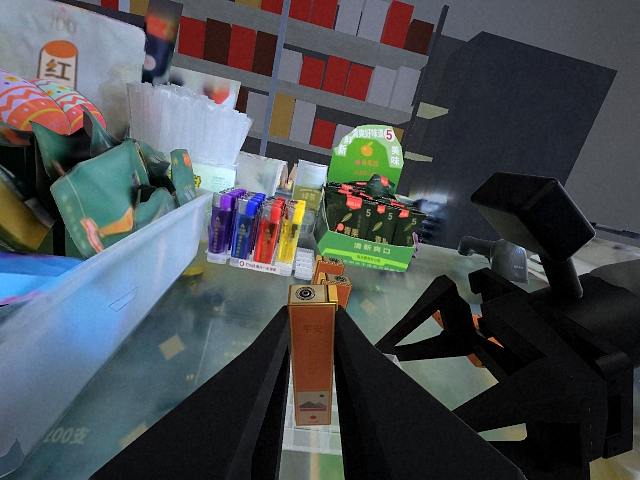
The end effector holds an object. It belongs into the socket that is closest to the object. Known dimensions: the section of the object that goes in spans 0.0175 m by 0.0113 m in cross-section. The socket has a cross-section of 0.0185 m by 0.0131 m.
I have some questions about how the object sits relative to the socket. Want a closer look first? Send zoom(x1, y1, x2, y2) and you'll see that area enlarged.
zoom(250, 290, 410, 450)
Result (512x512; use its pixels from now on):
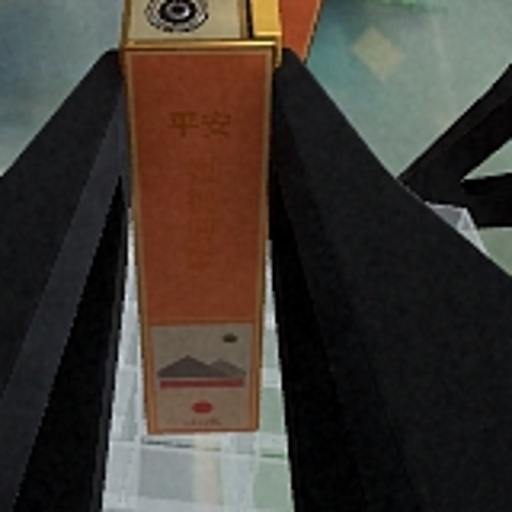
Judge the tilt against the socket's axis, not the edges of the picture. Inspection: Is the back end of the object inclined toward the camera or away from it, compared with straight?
The back end is inclined 17° toward the camera.
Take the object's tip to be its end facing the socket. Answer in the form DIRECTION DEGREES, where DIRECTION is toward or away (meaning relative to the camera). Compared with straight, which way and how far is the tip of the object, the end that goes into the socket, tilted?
away 17
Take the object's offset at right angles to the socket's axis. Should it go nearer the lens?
No
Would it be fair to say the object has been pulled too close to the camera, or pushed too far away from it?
pulled
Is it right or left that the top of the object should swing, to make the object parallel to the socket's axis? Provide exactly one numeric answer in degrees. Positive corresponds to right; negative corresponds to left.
9
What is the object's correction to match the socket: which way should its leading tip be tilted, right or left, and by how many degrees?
Left, 9 degrees
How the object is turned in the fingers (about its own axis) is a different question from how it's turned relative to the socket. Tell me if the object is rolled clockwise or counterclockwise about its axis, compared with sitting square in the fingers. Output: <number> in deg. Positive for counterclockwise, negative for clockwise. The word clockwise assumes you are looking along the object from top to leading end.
1
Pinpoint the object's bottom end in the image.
(202, 398)
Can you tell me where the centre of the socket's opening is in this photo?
(197, 411)
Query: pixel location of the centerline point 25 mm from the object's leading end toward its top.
(201, 304)
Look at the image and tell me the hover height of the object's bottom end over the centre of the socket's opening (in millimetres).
5.2
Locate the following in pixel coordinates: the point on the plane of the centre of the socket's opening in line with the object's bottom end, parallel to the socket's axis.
(195, 422)
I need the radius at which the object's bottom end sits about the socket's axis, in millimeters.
2.1
